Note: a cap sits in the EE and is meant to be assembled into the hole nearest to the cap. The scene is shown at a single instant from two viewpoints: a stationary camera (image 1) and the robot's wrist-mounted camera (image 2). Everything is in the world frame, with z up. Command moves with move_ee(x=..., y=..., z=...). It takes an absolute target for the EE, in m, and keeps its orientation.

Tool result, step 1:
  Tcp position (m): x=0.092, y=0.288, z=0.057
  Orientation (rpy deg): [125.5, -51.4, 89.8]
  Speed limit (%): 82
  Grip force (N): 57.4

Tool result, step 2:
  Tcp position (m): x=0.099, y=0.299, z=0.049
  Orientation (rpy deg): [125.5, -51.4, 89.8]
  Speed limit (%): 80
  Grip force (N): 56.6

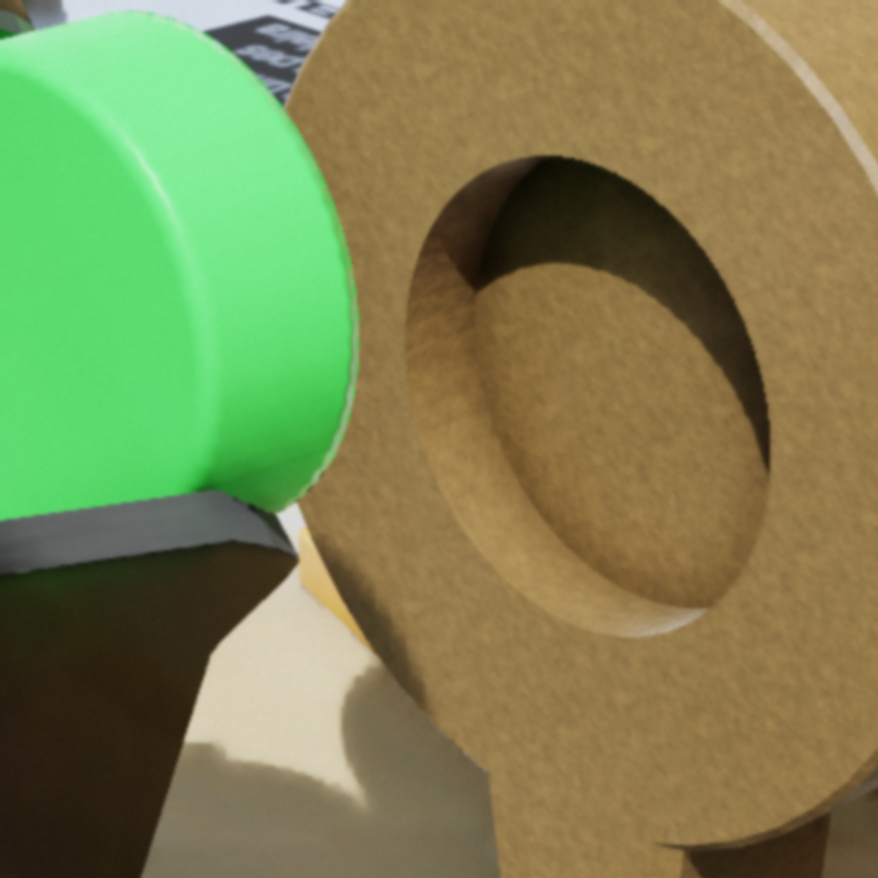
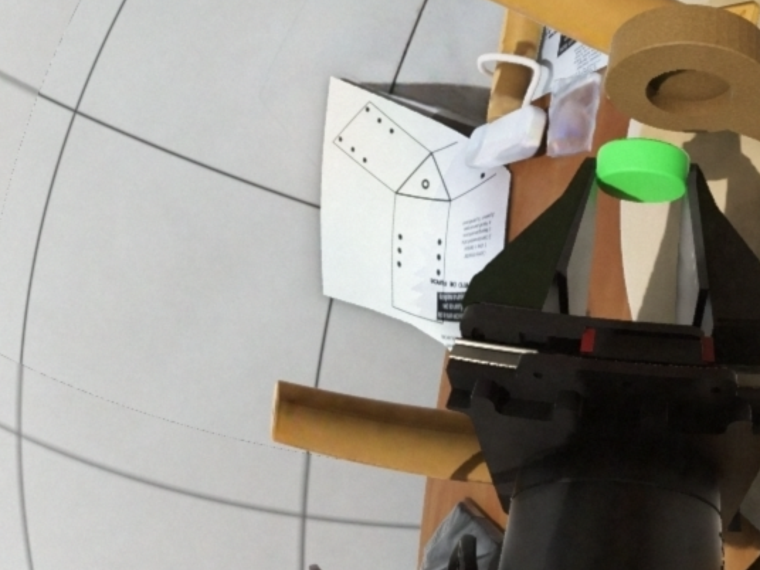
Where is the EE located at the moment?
x=0.099, y=0.299, z=0.049

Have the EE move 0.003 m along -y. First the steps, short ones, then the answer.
Now at x=0.099, y=0.299, z=0.049
Move by x=0.000, y=-0.003, z=0.000
x: 0.099 + 0.000 = 0.099
y: 0.299 - 0.003 = 0.296
z: 0.049 + 0.000 = 0.049
Answer: move_ee(x=0.099, y=0.296, z=0.049)

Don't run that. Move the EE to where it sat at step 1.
move_ee(x=0.092, y=0.288, z=0.057)

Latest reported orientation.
[125.5, -51.4, 89.8]
